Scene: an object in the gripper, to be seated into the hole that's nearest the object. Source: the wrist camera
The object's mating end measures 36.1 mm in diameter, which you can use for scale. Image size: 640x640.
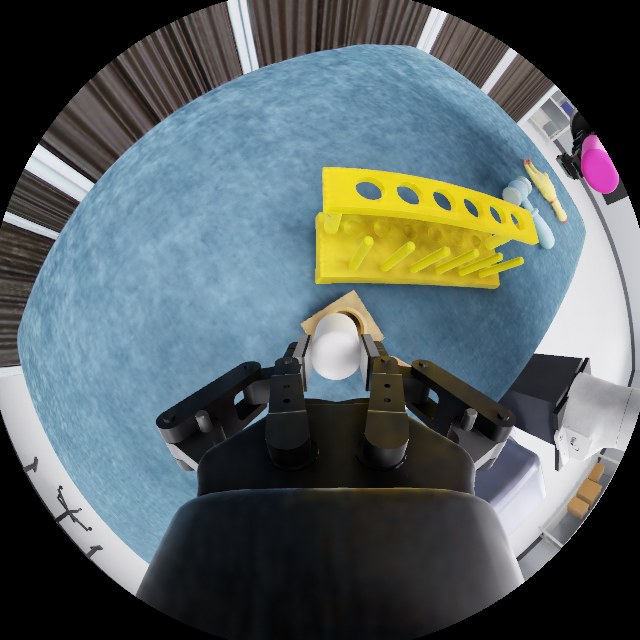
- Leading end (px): [336, 333]
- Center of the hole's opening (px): [344, 330]
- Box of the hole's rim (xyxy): [323, 309, 364, 351]
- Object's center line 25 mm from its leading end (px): [336, 341]
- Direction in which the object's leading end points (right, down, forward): [0.06, -0.19, 0.98]
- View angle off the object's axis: 14 degrees
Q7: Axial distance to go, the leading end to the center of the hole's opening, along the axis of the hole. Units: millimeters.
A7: Hard to tell when looking along the axis: about 0 to 20 mm. A side view would help.
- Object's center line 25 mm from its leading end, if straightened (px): [339, 334]
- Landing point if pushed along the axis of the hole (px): [335, 333]
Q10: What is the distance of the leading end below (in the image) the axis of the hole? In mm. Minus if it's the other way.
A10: +2.6
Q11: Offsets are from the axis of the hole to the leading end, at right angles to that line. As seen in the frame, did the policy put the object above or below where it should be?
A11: Below
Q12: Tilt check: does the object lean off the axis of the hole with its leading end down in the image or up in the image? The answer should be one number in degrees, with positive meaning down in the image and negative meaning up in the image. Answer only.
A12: -13
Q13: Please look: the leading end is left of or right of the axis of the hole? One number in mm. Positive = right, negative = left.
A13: -7.3
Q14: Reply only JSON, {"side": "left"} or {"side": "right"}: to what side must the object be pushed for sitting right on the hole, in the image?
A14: {"side": "right"}
